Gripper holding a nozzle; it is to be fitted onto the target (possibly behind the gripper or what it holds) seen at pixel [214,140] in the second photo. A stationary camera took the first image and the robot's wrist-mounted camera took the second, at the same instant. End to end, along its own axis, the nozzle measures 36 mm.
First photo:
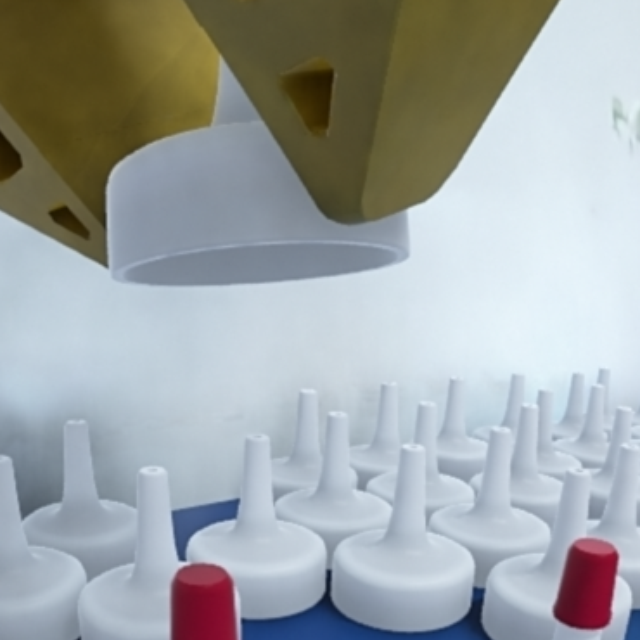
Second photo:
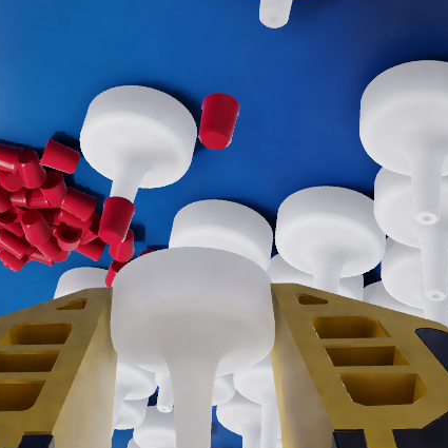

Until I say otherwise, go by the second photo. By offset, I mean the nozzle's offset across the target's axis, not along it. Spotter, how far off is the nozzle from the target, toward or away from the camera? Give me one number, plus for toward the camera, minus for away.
-8.0 mm

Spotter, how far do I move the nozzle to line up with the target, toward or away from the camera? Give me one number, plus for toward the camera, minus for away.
+8.0 mm

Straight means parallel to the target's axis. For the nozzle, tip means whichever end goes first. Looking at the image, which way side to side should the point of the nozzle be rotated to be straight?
Right

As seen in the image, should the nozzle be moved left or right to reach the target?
Left

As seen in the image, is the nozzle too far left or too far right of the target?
Too far right

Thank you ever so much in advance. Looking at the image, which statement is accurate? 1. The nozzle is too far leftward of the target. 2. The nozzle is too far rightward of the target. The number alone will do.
2
